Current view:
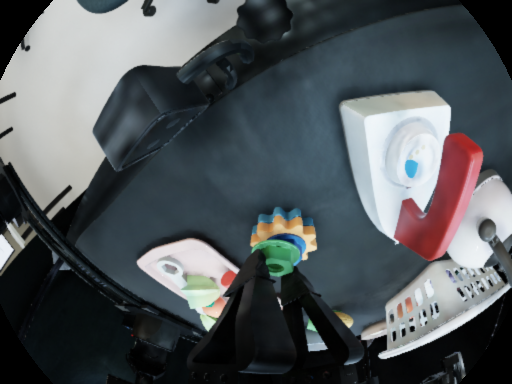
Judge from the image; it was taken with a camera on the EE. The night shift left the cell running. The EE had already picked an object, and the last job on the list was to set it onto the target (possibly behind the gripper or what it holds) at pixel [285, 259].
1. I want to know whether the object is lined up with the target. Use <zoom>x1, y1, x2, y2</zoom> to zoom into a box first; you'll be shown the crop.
<zoom>210, 200, 310, 300</zoom>
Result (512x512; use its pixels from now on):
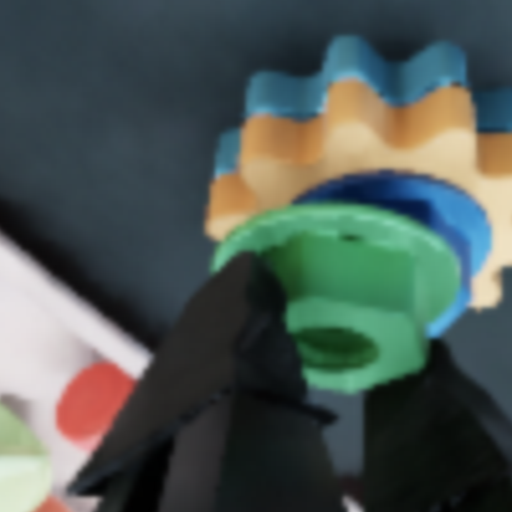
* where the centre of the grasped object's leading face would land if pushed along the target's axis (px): [336, 263]
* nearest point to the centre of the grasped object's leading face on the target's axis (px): [384, 314]
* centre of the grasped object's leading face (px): [336, 272]

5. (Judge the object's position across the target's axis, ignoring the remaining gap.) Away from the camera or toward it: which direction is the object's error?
Toward the camera.

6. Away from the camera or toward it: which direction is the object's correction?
Away from the camera.

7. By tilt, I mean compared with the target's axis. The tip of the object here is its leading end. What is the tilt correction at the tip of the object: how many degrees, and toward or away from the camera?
4° away from the camera

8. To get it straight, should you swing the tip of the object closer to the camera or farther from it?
farther
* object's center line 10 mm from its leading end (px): [331, 334]
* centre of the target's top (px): [384, 306]

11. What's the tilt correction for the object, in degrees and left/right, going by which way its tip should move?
3° left

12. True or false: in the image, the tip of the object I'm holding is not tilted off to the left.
True
